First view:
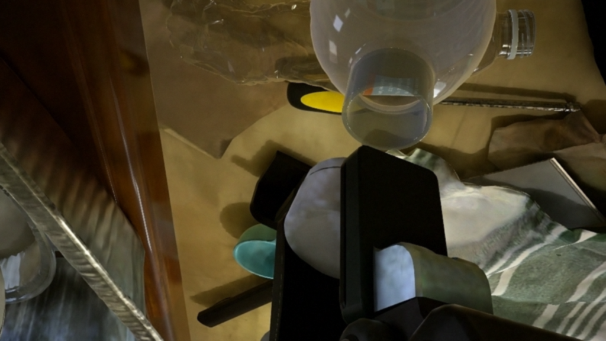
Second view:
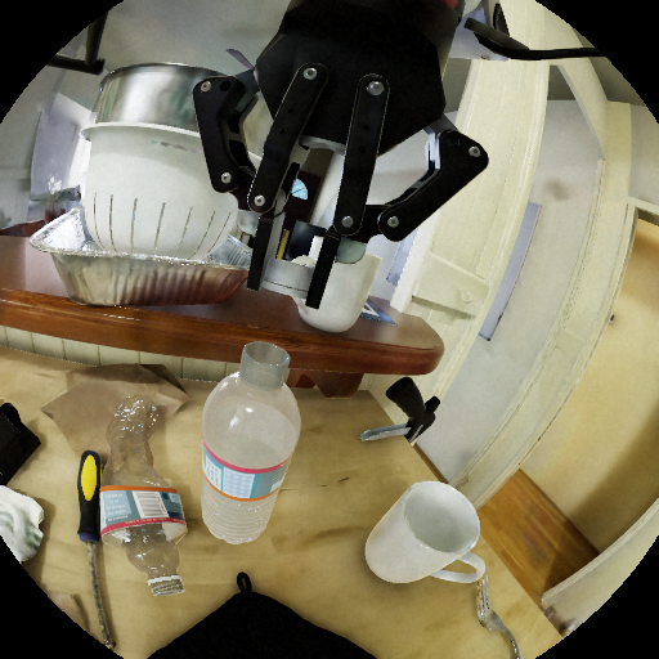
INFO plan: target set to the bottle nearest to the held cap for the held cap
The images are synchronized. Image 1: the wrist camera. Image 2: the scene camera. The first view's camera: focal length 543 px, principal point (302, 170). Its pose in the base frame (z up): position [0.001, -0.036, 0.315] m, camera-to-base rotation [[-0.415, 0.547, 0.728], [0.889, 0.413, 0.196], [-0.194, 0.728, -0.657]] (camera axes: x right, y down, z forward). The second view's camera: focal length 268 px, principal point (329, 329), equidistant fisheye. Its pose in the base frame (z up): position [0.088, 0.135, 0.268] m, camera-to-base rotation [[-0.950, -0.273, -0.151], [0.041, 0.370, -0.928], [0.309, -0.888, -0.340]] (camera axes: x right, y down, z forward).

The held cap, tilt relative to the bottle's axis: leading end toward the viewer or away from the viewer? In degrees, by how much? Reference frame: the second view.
10° toward
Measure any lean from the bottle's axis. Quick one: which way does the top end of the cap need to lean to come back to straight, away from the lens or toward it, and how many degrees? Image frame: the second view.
Toward the lens, 10°
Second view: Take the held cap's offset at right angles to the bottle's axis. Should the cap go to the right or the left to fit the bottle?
It should go to the left.
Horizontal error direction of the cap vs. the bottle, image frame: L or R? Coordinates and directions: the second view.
R
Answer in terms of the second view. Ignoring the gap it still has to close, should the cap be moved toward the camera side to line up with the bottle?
Yes
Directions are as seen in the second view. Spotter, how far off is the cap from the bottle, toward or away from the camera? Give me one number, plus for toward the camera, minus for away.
-5.4 mm
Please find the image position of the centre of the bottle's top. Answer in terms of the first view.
(385, 118)
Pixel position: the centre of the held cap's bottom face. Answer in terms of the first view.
(355, 198)
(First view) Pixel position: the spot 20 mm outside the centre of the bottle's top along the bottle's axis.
(378, 170)
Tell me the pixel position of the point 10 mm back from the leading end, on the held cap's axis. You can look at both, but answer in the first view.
(343, 228)
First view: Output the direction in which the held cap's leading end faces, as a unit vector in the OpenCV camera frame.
[0.35, -0.66, 0.67]
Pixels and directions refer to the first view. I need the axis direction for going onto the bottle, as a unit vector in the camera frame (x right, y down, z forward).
[0.19, -0.73, 0.66]
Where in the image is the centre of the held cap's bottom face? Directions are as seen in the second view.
(285, 292)
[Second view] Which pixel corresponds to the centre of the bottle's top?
(267, 352)
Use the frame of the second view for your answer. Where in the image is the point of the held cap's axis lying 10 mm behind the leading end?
(291, 273)
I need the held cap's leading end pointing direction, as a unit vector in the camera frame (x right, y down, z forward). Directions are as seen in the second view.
[-0.28, 0.94, 0.18]
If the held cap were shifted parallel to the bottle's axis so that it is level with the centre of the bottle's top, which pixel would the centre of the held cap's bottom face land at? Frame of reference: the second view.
(270, 348)
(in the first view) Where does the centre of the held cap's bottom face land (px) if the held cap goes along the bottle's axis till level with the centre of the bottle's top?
(371, 107)
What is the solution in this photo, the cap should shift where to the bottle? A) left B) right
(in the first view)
B
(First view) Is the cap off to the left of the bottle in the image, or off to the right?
It's off to the left.
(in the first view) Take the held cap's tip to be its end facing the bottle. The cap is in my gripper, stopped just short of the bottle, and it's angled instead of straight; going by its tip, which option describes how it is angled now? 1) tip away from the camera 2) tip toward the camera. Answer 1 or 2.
1
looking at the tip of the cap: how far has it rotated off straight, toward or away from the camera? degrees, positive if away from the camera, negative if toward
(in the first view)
+3°
